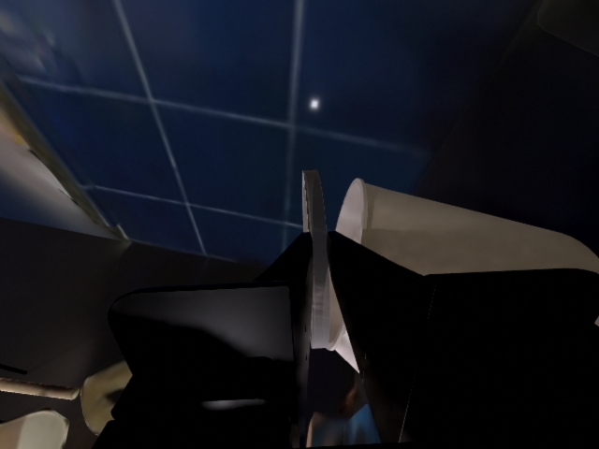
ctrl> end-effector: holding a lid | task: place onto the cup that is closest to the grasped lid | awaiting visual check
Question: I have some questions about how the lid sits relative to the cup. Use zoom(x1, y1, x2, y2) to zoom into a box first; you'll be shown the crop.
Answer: zoom(190, 80, 510, 400)
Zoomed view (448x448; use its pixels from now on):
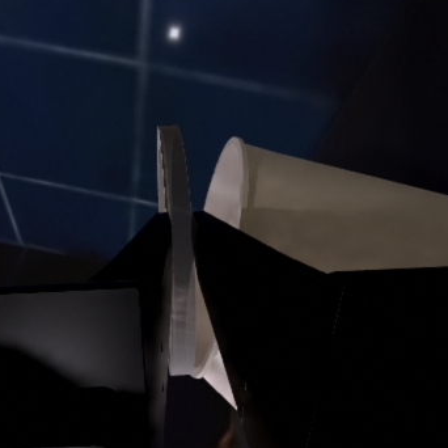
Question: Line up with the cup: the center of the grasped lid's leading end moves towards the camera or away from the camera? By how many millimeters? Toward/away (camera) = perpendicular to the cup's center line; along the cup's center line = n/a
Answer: Can't tell exactly from this view: probably between 13.0 mm towards and 4.0 mm away. A closer look or another angle would help.
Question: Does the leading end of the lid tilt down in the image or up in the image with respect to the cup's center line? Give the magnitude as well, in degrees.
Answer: 14° up
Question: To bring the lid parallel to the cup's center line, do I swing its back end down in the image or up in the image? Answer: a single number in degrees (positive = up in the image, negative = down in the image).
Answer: 14
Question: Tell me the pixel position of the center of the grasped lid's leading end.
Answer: (180, 244)
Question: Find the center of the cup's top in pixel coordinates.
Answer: (208, 251)
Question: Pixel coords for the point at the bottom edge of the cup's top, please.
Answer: (187, 369)
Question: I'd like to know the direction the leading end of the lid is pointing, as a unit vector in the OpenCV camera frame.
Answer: [1.00, -0.05, 0.01]
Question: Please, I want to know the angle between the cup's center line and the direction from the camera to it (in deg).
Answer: 81
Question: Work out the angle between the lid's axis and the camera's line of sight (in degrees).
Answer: 86
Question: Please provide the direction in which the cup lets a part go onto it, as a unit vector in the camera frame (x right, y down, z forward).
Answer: [0.98, 0.19, -0.02]
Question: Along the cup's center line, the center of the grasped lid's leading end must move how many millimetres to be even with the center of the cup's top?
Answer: 14.1 mm
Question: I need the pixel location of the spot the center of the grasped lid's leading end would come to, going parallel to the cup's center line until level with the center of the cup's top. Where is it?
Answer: (208, 249)
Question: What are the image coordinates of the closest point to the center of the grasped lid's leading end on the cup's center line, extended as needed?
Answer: (180, 245)
